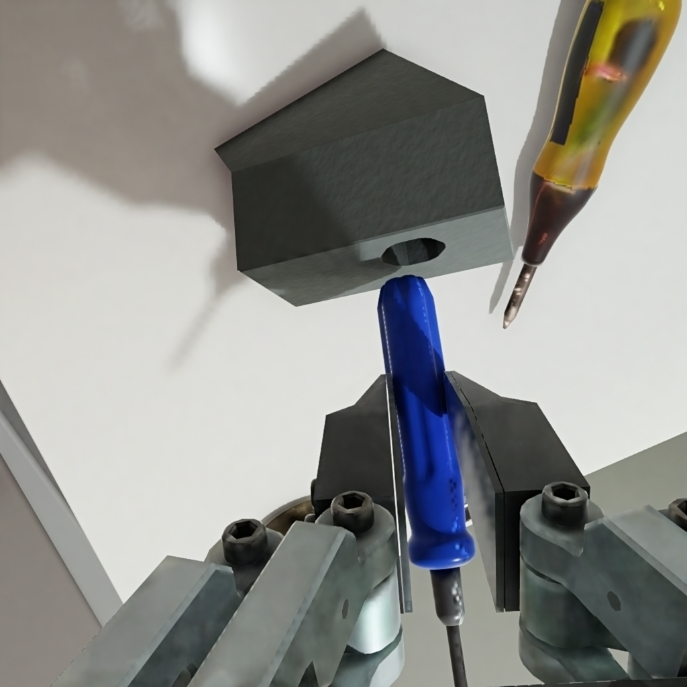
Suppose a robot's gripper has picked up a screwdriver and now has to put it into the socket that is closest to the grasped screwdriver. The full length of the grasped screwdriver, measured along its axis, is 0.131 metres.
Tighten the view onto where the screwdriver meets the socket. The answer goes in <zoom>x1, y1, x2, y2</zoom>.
<zoom>280, 210, 550, 480</zoom>
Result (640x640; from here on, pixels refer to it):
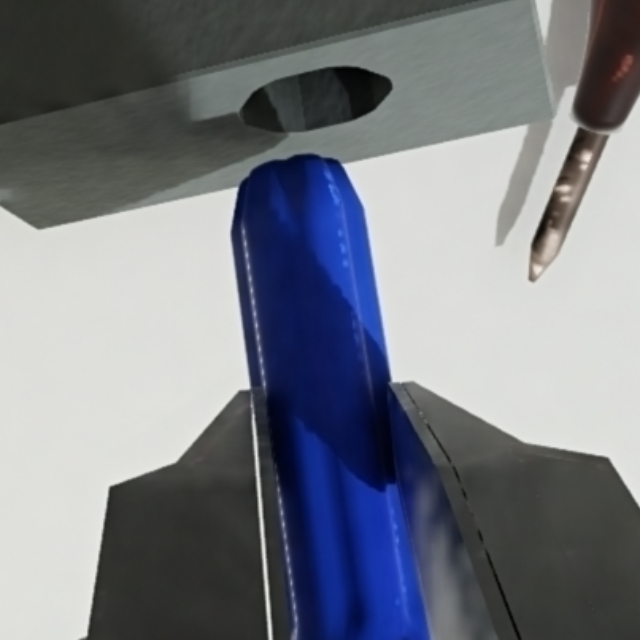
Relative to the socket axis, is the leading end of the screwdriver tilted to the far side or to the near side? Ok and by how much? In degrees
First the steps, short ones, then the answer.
If it were straight, the screwdriver would be seen about 70° from end-on
It's seen about 71° from end-on
Its rear end leans 71 - 70 = 1° to the far side, so its leading end points to the near side
Answer: near side, 1 deg
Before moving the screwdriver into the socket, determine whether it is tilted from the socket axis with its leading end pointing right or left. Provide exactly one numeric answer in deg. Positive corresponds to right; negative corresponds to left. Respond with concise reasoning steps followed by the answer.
Leading end at (289,166)
30 mm back along its center line: (330,449)
If it were straight, that would be at (328,449)
The difference has a component of 2.7 px right
At about 10.09 px/mm, that's 2.7 / 10.09 = 0.3 mm
Its rear end leans asin(0.3 / 30) = 1° that way, so its leading end points left
Answer: -1
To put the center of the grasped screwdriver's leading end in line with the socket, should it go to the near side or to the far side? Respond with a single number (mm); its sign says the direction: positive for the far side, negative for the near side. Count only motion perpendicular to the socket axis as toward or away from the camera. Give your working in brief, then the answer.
Leading end at (289,166), socket at (314,101)
Gap along the axis ≈ 5.7 mm
Pushed straight in, it lands at (282,116)
Its miss has a component of 9.7 px to the far side
Scale that way ≈ 3.63 px/mm
Offset = 9.7 / 3.63 = 2.7 mm
Answer: -2.7
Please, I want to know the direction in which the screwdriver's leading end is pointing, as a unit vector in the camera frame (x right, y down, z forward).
[-0.11, -0.97, 0.23]
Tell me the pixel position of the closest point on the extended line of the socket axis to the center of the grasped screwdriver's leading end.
(322,152)
